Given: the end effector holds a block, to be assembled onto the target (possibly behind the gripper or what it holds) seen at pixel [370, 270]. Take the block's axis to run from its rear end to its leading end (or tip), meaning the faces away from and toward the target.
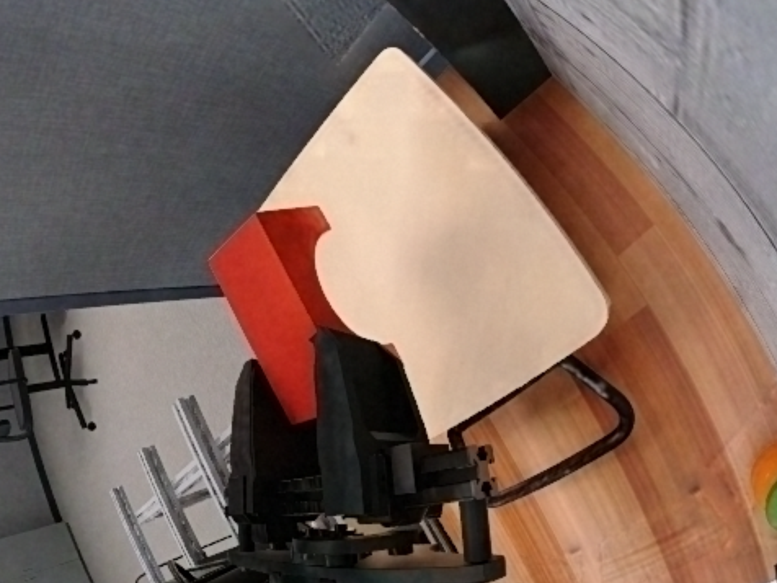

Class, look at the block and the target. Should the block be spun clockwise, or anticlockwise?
anticlockwise
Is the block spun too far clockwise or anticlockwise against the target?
clockwise
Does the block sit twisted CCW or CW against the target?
It sits twisted 10° CW.
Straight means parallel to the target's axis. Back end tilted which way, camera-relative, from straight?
Toward the camera.
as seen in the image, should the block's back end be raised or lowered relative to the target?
it should be raised.
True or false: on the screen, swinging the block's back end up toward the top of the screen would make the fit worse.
False
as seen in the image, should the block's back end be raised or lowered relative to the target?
it should be raised.
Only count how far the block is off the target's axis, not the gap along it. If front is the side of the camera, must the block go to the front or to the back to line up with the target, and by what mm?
To the back, 15 mm.
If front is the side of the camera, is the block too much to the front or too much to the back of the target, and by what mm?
Too much to the front, 15 mm.
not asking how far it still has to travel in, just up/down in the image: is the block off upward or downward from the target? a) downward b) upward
a
